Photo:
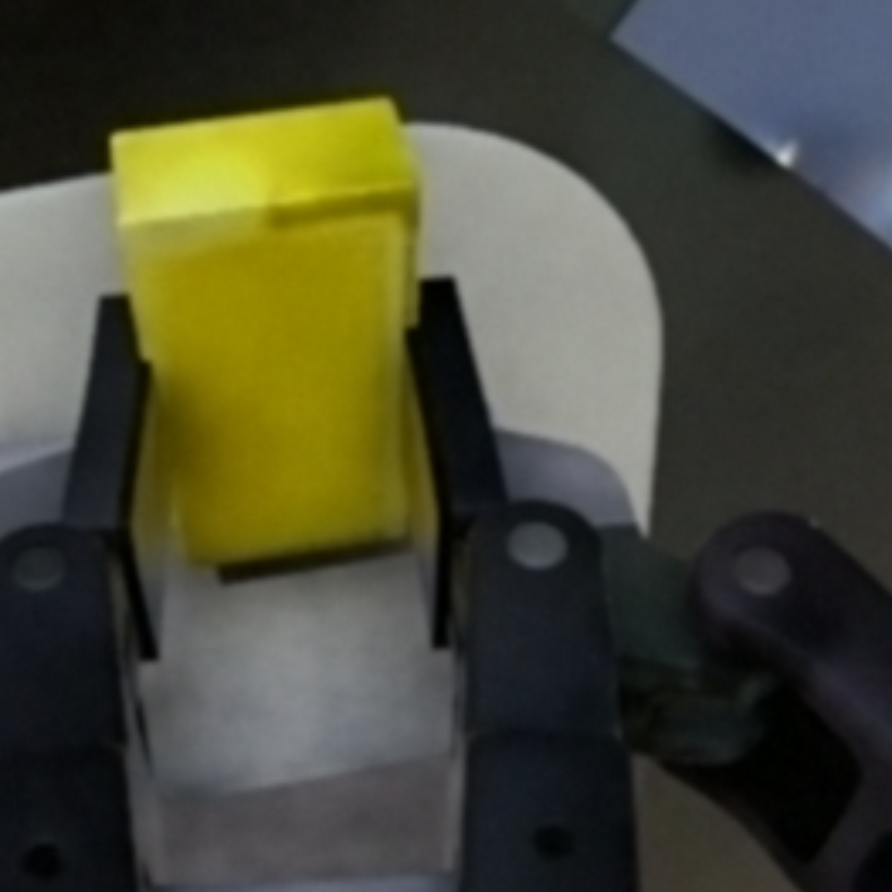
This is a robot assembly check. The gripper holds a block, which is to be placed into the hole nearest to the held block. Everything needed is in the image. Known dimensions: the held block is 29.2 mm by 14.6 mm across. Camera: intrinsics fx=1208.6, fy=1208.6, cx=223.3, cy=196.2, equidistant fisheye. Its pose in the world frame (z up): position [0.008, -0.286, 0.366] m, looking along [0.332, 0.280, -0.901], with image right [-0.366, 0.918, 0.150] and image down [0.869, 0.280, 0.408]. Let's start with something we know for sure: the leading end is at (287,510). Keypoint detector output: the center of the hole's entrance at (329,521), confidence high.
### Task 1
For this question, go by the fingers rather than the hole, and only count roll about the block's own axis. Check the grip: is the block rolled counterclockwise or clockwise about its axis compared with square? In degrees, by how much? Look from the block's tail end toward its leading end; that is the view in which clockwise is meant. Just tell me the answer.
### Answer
Counterclockwise, 6°
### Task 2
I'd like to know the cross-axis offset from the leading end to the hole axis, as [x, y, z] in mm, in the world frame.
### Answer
[-2.5, 5.1, -0.6]
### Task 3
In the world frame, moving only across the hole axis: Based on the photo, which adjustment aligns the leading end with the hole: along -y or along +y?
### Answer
+y
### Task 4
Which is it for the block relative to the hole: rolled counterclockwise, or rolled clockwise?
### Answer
Clockwise
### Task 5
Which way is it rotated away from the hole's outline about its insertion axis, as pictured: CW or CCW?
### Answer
CW
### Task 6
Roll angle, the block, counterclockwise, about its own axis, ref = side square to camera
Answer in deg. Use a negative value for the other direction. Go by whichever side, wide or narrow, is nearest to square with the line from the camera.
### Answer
5
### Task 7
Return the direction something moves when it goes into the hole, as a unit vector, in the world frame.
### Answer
[0.90, 0.44, 0.00]
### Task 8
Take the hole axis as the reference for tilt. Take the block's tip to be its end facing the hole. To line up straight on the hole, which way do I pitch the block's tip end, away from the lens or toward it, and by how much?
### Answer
Toward the lens, 15°
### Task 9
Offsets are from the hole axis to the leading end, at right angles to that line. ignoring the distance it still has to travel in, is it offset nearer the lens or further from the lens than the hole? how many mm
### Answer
nearer the lens, 2 mm
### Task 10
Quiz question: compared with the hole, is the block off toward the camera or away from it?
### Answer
Toward it
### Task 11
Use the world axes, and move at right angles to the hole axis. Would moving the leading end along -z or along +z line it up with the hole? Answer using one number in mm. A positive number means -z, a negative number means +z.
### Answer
1
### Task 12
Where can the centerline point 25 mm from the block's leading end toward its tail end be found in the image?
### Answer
(279,390)
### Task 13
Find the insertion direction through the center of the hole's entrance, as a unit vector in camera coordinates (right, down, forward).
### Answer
[0.08, 0.90, 0.42]
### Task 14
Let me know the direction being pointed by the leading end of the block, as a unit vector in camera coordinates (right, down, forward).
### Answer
[0.08, 0.76, 0.64]
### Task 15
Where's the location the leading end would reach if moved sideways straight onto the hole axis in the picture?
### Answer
(328,500)
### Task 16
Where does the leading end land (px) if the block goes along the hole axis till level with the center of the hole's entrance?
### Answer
(289,531)
